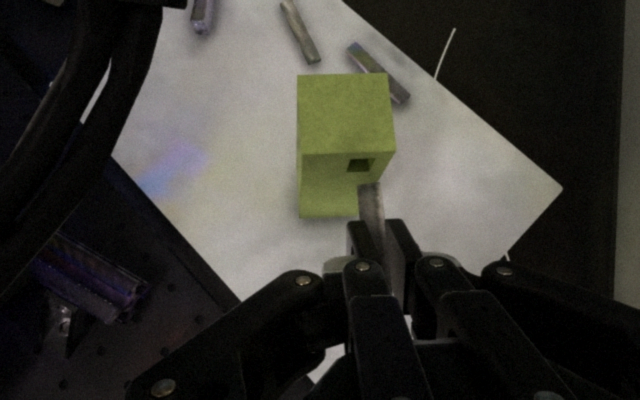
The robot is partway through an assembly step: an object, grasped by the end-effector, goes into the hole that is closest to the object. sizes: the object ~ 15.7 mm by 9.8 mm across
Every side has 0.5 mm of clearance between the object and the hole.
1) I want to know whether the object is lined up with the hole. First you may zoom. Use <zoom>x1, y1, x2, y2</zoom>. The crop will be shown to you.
<zoom>320, 120, 470, 270</zoom>
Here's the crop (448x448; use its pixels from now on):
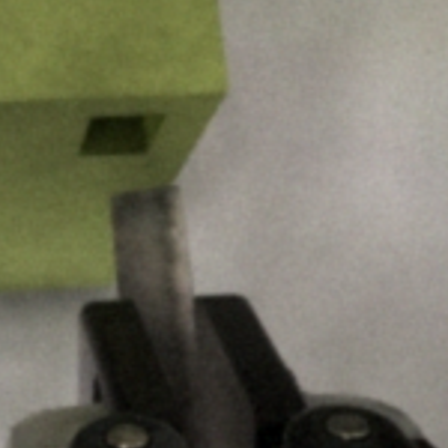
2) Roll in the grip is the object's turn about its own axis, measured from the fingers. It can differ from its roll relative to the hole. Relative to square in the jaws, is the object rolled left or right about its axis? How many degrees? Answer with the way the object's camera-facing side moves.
left, 13°
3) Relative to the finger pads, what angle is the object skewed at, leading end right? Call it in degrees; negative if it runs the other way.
0
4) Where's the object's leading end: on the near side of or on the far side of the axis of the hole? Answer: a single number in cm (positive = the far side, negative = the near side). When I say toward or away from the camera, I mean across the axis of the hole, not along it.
0.32
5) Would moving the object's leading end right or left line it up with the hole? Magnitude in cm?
left, 0.30 cm
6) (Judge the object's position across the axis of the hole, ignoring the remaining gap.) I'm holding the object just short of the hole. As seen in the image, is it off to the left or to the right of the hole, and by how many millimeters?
To the right, 3.0 mm
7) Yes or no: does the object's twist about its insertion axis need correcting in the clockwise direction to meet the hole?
Yes
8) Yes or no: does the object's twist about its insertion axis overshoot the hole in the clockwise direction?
No
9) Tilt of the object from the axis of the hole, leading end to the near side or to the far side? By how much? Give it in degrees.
far side, 5°
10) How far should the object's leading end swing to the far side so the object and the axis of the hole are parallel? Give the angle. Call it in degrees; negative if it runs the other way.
-5
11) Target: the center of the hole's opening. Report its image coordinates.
x=120, y=136
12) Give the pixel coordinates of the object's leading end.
x=148, y=206
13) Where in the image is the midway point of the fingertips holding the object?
x=162, y=362
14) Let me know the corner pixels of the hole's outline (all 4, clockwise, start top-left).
x=91, y=116, x=167, y=113, x=147, y=154, x=77, y=157
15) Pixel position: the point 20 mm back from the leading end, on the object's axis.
x=162, y=339
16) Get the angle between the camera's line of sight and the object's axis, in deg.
68°
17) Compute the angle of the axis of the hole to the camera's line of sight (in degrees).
70°
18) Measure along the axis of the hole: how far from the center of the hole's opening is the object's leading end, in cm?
1.00 cm
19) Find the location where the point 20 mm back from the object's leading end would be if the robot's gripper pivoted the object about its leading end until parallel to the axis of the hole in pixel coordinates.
x=162, y=342
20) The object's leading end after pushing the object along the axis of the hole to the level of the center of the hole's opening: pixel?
x=142, y=141
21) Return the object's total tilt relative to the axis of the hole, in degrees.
5°
